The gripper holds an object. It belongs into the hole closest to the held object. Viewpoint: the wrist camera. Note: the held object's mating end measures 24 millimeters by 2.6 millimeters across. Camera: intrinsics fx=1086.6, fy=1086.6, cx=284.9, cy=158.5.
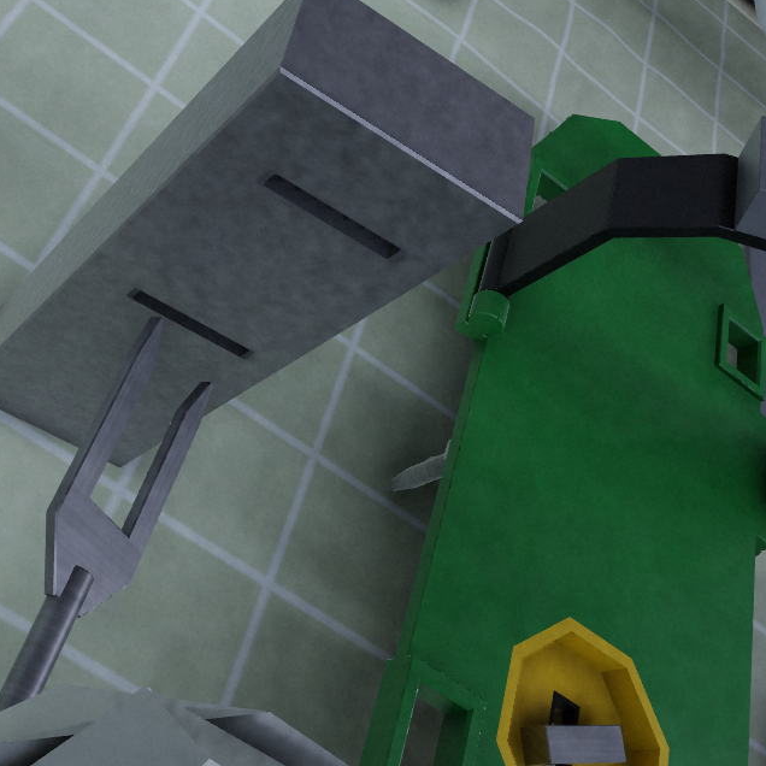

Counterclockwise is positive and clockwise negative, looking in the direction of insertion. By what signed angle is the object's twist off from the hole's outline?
-31°
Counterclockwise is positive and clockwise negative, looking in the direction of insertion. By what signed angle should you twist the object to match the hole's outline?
+31°
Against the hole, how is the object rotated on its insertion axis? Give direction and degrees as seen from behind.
Clockwise 31°
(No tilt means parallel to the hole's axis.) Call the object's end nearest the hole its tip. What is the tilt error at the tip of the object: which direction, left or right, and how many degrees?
Right, 6°
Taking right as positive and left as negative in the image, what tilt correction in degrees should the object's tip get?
-6°
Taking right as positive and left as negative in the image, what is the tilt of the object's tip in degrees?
6°
